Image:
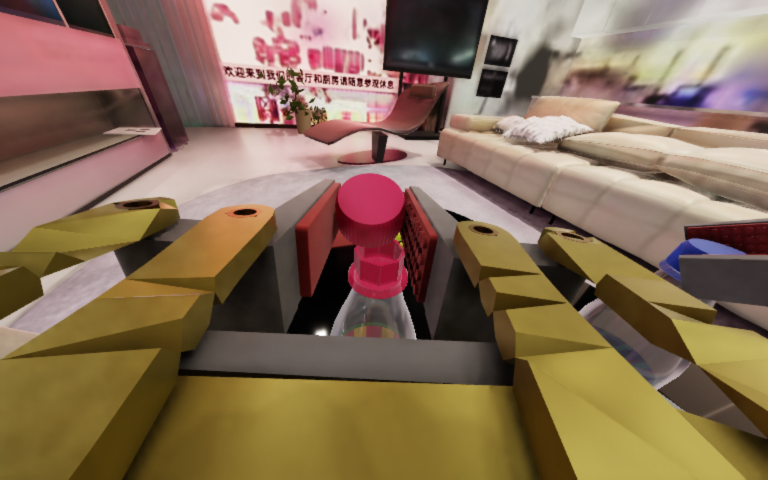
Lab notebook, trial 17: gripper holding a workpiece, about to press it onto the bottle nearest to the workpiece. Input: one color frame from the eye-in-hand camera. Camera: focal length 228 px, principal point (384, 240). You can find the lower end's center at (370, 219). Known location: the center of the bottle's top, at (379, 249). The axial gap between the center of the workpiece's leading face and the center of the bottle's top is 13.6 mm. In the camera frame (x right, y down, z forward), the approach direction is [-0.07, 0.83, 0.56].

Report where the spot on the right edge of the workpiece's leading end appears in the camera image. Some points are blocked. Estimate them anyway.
(402, 221)
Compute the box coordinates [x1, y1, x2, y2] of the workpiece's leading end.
[337, 194, 402, 247]
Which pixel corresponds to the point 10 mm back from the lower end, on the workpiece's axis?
(370, 206)
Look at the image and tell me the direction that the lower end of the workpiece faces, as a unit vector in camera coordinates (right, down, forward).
[-0.08, 0.50, 0.86]
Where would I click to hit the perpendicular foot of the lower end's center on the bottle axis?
(381, 225)
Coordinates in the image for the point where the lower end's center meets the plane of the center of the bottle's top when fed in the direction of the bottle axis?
(369, 243)
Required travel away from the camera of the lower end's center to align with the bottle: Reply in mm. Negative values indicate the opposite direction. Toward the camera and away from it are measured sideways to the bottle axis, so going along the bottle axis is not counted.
-5
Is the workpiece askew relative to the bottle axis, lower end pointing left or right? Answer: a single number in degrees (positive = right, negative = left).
-1.1
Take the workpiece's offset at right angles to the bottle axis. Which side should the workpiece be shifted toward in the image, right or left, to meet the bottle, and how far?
Right, 5 mm
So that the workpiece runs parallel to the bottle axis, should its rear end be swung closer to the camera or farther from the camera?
farther
